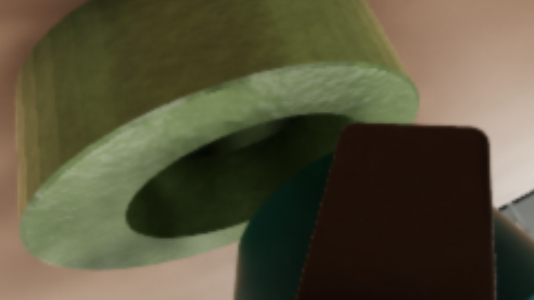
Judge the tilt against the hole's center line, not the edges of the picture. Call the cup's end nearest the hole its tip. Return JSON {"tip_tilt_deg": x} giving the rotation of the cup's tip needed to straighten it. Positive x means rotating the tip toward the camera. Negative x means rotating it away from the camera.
{"tip_tilt_deg": 10}

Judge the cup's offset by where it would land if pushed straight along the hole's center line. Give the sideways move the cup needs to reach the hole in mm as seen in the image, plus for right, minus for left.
-13 mm

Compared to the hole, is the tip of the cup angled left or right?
Left.

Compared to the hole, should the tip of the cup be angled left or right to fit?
Right.

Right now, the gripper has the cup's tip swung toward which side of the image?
Left

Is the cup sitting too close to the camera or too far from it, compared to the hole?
Too close
